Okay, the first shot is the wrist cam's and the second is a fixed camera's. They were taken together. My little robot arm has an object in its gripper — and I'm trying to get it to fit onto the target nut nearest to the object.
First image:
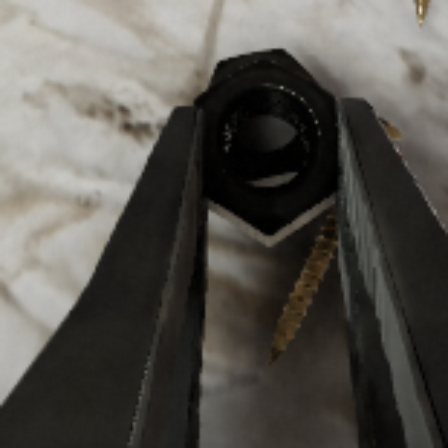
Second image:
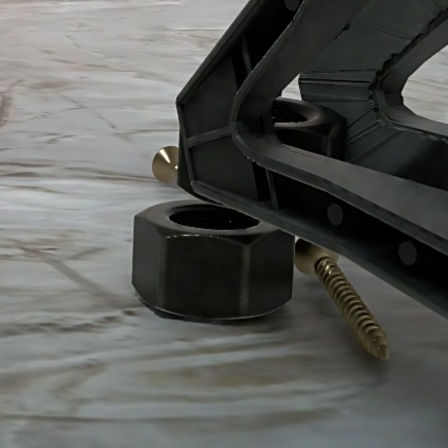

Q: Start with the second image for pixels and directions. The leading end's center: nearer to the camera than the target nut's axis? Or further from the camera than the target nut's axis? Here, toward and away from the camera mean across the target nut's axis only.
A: Nearer

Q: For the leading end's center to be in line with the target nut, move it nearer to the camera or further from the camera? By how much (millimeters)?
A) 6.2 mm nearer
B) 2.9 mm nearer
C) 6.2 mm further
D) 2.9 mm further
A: C

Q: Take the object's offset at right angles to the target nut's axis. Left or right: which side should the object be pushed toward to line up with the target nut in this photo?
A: left

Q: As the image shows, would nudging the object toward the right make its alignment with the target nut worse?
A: Yes

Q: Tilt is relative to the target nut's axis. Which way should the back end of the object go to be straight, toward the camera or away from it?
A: Away from the camera, by 2°.

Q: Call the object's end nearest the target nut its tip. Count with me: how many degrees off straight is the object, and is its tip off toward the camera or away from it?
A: 2 degrees, away from the camera.

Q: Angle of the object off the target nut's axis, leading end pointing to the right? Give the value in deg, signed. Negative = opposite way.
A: -1
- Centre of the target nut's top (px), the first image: [262, 110]
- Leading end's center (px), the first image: [266, 158]
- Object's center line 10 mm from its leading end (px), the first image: [266, 142]
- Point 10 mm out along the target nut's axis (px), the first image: [262, 90]
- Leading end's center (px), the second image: [259, 193]
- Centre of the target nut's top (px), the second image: [214, 216]
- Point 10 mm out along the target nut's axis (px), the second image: [217, 147]
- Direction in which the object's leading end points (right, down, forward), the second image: [-0.05, 0.99, 0.11]
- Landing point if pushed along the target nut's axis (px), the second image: [258, 230]
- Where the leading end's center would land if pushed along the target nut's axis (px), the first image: [266, 167]

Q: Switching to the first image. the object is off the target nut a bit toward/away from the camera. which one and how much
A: toward, 8.8 mm

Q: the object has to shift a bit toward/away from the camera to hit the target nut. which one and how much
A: away, 8.8 mm
